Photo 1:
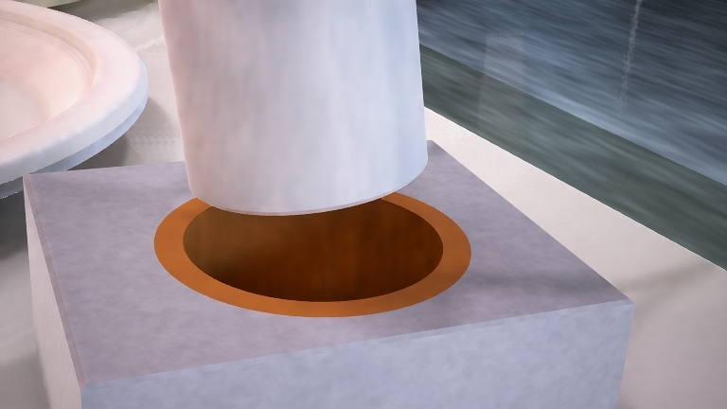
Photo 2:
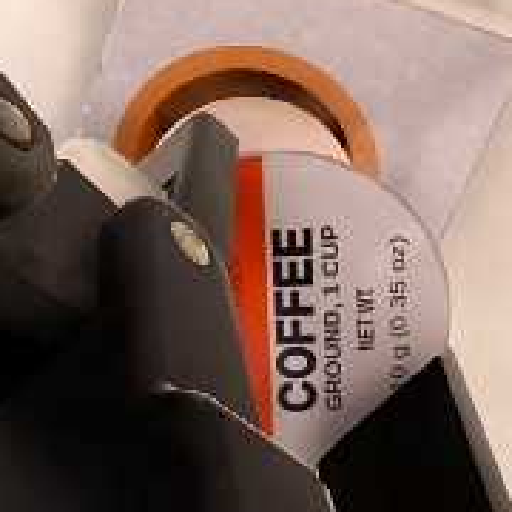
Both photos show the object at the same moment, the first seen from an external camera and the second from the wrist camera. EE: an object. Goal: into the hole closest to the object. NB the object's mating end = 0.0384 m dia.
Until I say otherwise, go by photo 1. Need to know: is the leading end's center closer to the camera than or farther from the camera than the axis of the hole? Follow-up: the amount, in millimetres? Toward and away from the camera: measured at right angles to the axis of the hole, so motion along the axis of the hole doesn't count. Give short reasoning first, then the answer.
Photo 1: leading end at (309, 174), hole at (314, 238)
Photo 2: leading end at (247, 198), hole at (242, 174)
Let g be the gap along the axis, d the offset away from photo 1's camera, and s the offset to the right in photo 1
s ≈ -1.2 mm
In photo 1 it looks 10.3 mm out along the axis: 0.9 g + 0.43 d = 10.3
In photo 2 it looks 1.7 mm across the axis (right is positive): 0.86 d - 0.51 s = 1.7
Solving: g = 10.8 mm, d = 1.3 mm
Answer: 1.3 mm farther
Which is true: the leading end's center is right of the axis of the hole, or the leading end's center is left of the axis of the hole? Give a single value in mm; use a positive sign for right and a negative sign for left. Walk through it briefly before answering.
Leading end at (309, 174), hole at (314, 238)
Gap along the axis ≈ 10.9 mm
Pushed straight in, it lands at (306, 235)
Its miss has a component of 7.3 px left
Scale that way ≈ 6.1 px/mm
Offset = 7.3 / 6.1 = 1.2 mm
Answer: -1.2
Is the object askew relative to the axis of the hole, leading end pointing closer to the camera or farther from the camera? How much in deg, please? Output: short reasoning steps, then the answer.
If it were straight, the object would be seen about 68° from end-on
It's seen about 71° from end-on
Its rear end leans 71 - 68 = 3° farther from the camera, so its leading end points closer to the camera
Answer: 3° closer
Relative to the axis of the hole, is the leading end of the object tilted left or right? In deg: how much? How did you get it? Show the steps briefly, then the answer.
Leading end at (309, 174)
20 mm back along its center line: (294, 51)
If it were straight, that would be at (314, 53)
The difference has a component of 19.7 px left
At about 6.52 px/mm, that's 19.7 / 6.52 = 3.0 mm
Its rear end leans asin(3.0 / 20) = 9° that way, so its leading end points right
Answer: 9° right
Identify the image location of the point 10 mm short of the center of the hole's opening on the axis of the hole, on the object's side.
(316, 182)
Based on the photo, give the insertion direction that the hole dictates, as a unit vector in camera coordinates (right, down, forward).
[-0.06, 0.91, 0.40]
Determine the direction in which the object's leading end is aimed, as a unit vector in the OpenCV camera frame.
[0.10, 0.93, 0.35]
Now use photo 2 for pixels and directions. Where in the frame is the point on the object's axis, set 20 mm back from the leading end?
(256, 243)
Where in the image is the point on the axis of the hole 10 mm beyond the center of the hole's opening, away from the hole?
(238, 196)
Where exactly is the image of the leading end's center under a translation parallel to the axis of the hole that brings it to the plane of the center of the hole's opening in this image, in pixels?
(251, 174)
